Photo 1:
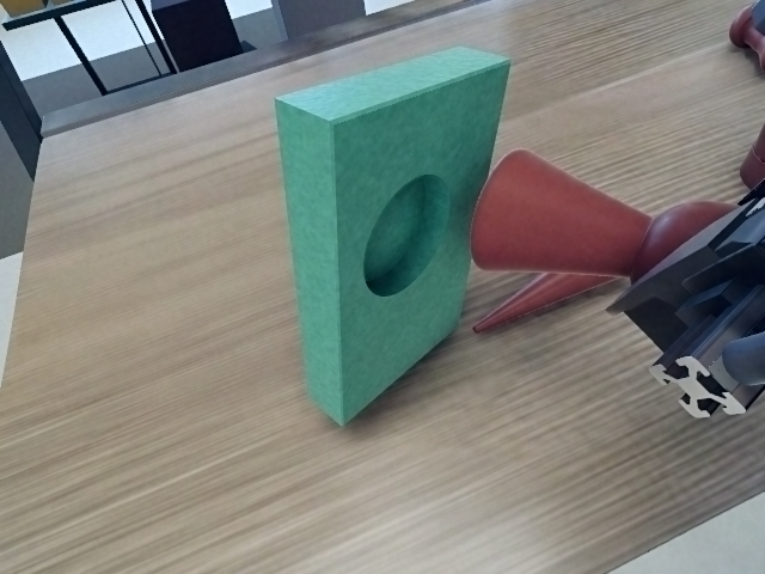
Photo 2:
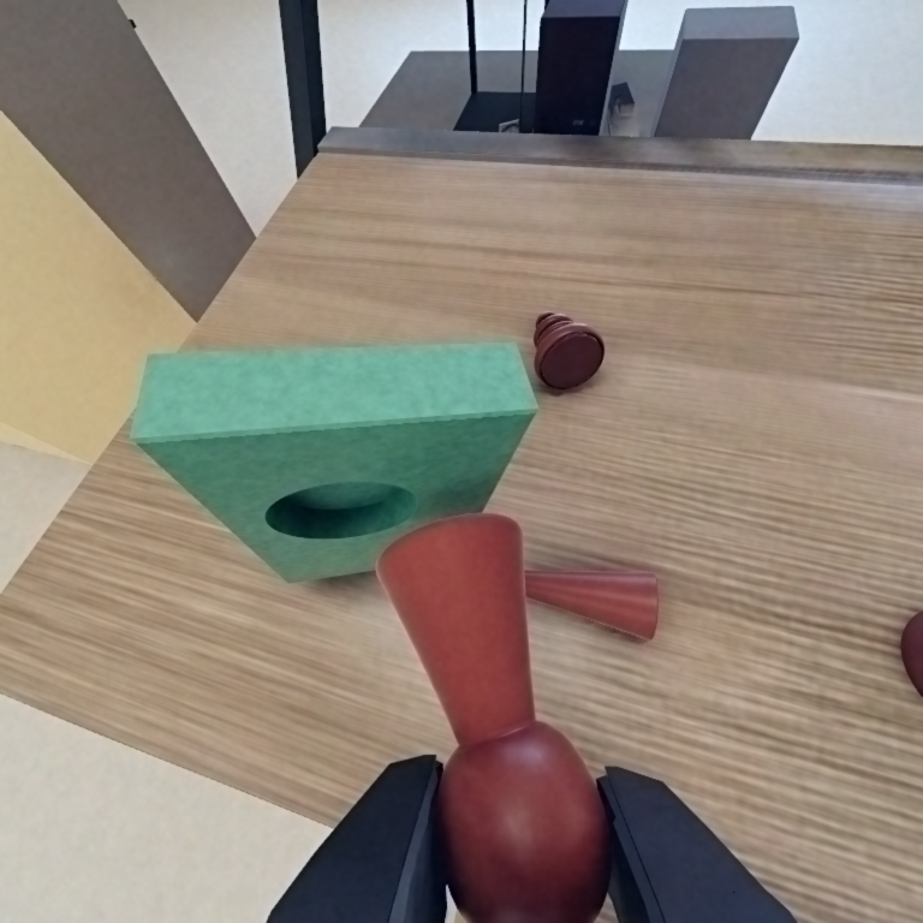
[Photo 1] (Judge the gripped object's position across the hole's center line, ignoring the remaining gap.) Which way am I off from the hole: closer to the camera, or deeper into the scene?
Deeper into the scene.
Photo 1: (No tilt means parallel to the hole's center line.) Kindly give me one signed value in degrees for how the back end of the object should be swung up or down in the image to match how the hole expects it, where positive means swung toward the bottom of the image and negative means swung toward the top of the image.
+6.8°
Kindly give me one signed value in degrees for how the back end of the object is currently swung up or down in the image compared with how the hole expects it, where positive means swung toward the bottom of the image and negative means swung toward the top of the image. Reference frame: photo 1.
-6.8°
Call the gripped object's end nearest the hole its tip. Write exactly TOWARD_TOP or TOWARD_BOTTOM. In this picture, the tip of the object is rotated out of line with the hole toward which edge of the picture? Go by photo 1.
TOWARD_BOTTOM
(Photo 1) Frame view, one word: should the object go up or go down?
down
